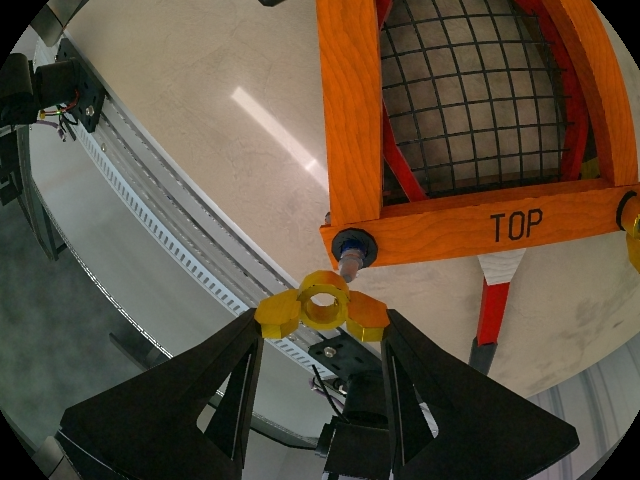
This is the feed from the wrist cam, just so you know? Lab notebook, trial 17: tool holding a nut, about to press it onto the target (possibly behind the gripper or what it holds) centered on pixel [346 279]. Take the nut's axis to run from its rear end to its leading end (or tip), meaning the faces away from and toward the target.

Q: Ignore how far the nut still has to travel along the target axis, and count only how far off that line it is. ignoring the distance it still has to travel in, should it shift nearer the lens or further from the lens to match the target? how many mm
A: nearer the lens, 2.4 mm

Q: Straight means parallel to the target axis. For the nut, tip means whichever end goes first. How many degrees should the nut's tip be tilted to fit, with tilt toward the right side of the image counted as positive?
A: 9.3°

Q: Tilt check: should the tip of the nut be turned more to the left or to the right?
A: right

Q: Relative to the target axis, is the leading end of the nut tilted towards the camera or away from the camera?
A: Away

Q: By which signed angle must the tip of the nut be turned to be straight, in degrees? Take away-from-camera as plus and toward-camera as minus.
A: -18.5°
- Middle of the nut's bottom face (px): x=324, y=292
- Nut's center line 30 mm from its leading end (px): x=322, y=333
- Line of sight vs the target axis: 41.7°
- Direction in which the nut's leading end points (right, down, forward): [0.04, -0.28, 0.96]
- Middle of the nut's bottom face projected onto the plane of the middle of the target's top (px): x=329, y=277
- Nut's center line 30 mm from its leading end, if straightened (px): x=303, y=346
